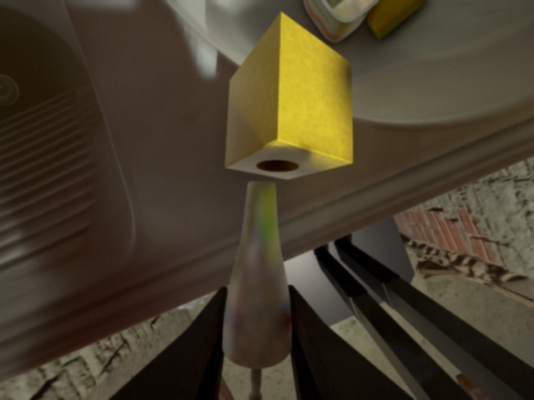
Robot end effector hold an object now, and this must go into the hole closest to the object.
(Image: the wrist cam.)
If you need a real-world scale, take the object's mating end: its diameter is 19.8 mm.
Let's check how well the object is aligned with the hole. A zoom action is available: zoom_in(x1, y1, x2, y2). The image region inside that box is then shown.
zoom_in(120, 100, 370, 350)
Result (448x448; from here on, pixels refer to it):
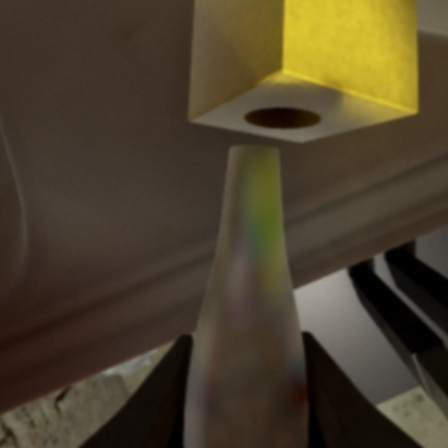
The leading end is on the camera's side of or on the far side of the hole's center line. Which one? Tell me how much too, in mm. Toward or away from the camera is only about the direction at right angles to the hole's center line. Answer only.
8 mm to the camera's side
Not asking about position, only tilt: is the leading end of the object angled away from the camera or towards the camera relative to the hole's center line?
Towards
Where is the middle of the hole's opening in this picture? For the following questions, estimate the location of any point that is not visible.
[282, 119]
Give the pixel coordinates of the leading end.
[254, 148]
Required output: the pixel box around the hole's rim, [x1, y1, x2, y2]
[243, 107, 321, 129]
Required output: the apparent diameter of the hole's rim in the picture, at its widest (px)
78
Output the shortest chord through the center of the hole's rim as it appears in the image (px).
22
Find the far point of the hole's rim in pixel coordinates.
[280, 129]
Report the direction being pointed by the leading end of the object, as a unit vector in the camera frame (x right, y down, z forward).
[0.03, -1.00, 0.03]
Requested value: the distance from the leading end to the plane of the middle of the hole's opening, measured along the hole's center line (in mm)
10
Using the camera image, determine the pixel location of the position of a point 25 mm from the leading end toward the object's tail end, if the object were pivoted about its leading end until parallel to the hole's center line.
[250, 251]
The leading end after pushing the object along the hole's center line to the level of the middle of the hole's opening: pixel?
[255, 109]
